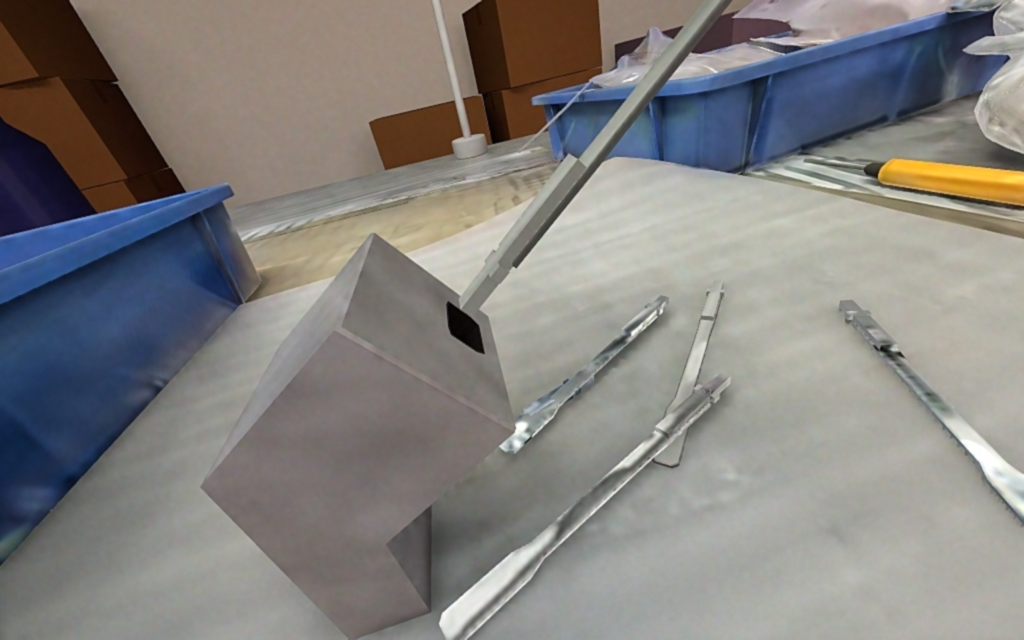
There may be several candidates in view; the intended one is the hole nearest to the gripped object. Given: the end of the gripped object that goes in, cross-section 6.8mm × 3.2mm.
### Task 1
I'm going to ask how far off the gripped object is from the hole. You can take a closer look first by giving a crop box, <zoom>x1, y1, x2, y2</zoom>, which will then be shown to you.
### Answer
<zoom>350, 140, 580, 370</zoom>
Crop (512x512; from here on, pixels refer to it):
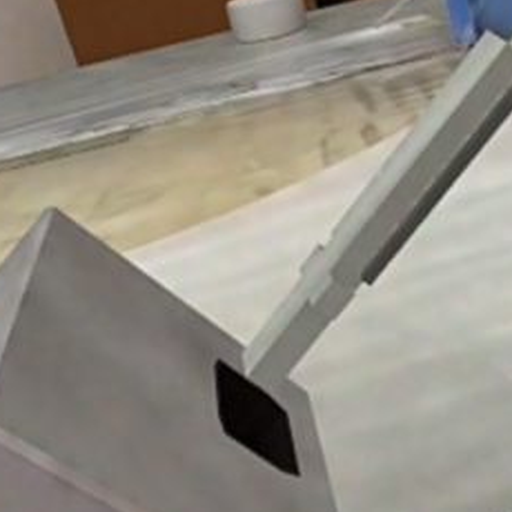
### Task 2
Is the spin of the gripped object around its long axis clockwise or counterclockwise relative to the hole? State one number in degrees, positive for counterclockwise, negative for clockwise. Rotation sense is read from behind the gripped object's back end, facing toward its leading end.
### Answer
2
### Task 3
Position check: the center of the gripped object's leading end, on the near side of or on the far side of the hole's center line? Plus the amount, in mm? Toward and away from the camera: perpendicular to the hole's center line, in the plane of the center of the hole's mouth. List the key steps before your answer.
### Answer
Leading end at (257, 373), hole at (255, 417)
Gap along the axis ≈ 5.6 mm
Pushed straight in, it lands at (213, 418)
Its miss has a component of 30.8 px to the near side
Scale that way ≈ 4.31 px/mm
Offset = 30.8 / 4.31 = 7.1 mm
Final answer: 7.1 mm to the near side
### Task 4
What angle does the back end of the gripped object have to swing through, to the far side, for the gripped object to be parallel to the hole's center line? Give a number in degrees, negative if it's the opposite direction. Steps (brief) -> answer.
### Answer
If it were straight, the gripped object would be seen about 71° from end-on
It's seen about 68° from end-on
Its back end leans 71 - 68 = 3° to the near side, so its leading end points to the far side
Final answer: 3
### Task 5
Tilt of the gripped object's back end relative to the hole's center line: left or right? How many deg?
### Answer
5 deg left
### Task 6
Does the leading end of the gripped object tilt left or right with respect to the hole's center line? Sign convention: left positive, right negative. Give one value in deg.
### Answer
-5
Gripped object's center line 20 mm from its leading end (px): (412, 176)
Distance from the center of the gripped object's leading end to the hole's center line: 7.6 mm
